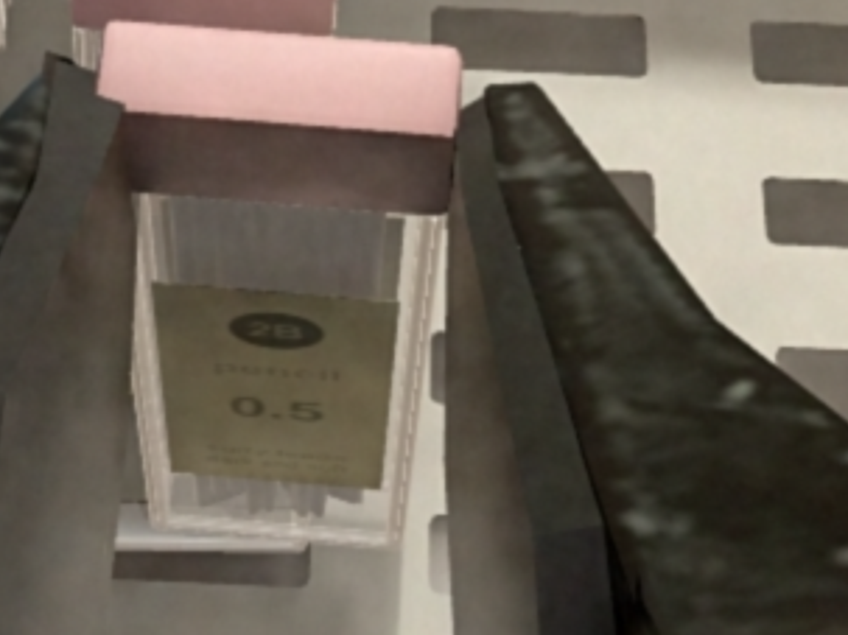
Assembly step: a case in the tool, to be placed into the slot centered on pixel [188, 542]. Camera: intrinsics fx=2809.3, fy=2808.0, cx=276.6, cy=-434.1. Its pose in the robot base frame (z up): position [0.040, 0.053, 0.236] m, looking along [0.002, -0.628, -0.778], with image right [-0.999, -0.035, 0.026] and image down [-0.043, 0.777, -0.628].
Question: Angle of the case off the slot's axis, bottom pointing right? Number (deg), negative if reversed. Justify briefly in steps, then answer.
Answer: Bottom at [279, 504]
50 mm back along its center line: [279, 248]
If it were straight, that would be at [301, 186]
The difference has a component of 20.8 px left
At about 17.45 px/mm, that's 20.8 / 17.45 = 1.2 mm
Its upper end leans asin(1.2 / 50) = 1° that way, so its bottom points right
=> 1

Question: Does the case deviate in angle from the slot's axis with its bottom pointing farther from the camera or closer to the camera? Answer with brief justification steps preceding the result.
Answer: Bottom at [279, 504]
50 mm back along its center line: [279, 248]
If it were straight, that would be at [301, 186]
The difference has a component of 61.5 px closer to the camera
At about 16.11 px/mm, that's 61.5 / 16.11 = 3.8 mm
Its upper end leans asin(3.8 / 50) = 4° that way, so its bottom points farther from the camera
=> Farther

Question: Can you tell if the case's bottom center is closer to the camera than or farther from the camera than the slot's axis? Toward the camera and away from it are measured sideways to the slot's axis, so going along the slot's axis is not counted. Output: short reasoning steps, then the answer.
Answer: Bottom at [279, 504], slot at [188, 542]
Gap along the axis ≈ 3.0 mm
Pushed straight in, it lands at [278, 519]
Its miss has a component of 25.9 px farther from the camera
Scale that way ≈ 13.77 px/mm
Offset = 25.9 / 13.77 = 1.9 mm
=> Farther

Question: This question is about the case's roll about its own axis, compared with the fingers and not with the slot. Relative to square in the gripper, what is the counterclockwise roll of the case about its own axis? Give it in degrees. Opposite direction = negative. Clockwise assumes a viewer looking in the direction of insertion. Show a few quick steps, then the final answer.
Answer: Across its bottom, its midline runs from [153, 493] to [405, 515]
Square in the fingers, that would run from [153, 500] to [405, 509]
So it's rolled about 3° clockwise
=> -3

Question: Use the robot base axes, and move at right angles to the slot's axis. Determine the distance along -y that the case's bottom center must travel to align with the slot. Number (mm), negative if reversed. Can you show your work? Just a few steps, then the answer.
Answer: Move right ≈ -6.4 mm, along [-1.00, -0.01, 0.00]
Move farther from the camera ≈ -1.9 mm, along [0.01, -1.00, 0.00]
y: -6.4 × -0.01 + -1.9 × -1.0 = 2.0 mm
=> -2.0

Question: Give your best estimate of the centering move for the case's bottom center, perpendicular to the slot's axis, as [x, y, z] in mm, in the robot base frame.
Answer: [6.4, 1.9, 0.0]

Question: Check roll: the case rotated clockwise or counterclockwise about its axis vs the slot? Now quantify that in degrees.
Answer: Clockwise, 3 deg

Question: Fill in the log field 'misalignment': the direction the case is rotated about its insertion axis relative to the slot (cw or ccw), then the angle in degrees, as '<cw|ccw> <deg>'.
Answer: cw 3

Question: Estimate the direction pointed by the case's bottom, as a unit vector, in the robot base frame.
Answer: [-0.02, -0.08, -1.00]

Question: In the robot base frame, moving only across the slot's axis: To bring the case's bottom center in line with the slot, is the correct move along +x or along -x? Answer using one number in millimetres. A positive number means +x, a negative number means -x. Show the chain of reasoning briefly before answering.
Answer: Move right ≈ -6.4 mm, along [-1.00, -0.01, 0.00]
Move farther from the camera ≈ -1.9 mm, along [0.01, -1.00, 0.00]
x: -6.4 × -1.0 + -1.9 × 0.01 = 6.4 mm
=> 6.4

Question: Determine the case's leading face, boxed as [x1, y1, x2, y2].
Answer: [149, 455, 407, 555]

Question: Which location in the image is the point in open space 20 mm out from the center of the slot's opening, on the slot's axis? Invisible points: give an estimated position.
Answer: [188, 435]
